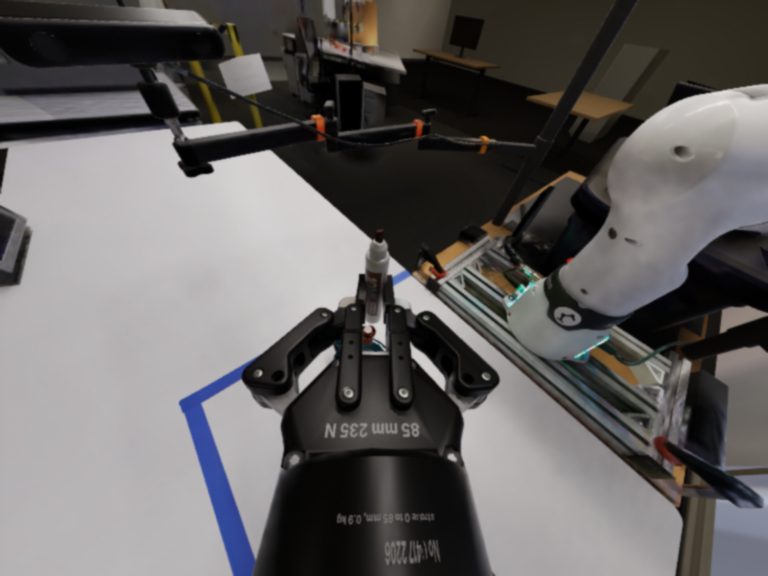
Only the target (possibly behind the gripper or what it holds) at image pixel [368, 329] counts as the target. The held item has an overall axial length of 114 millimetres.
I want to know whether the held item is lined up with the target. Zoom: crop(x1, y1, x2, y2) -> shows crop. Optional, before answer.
crop(320, 280, 420, 380)
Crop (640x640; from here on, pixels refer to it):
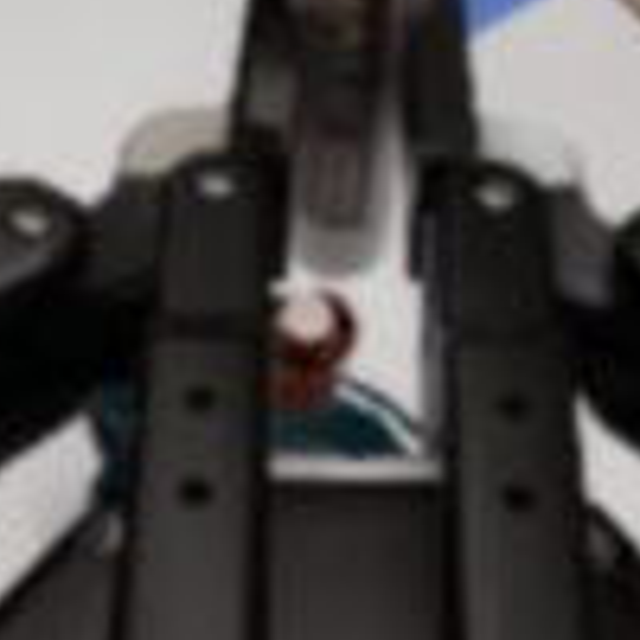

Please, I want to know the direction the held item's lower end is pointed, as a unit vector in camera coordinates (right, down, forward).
[-0.08, 0.57, 0.82]

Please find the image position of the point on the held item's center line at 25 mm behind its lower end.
(344,151)

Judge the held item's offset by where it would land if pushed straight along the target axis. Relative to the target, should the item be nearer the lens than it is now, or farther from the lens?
Nearer

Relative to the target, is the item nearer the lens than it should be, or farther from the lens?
Farther

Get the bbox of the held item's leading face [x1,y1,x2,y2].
[282, 182, 392, 281]

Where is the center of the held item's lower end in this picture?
(337,231)

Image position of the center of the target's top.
(307,316)

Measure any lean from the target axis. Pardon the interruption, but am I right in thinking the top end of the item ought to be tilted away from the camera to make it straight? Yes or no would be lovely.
Yes

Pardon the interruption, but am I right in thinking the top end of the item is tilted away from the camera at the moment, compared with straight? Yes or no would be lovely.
No

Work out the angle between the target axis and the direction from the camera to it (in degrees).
27.5

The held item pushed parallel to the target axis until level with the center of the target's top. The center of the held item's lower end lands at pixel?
(328,307)

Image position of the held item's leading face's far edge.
(342,183)
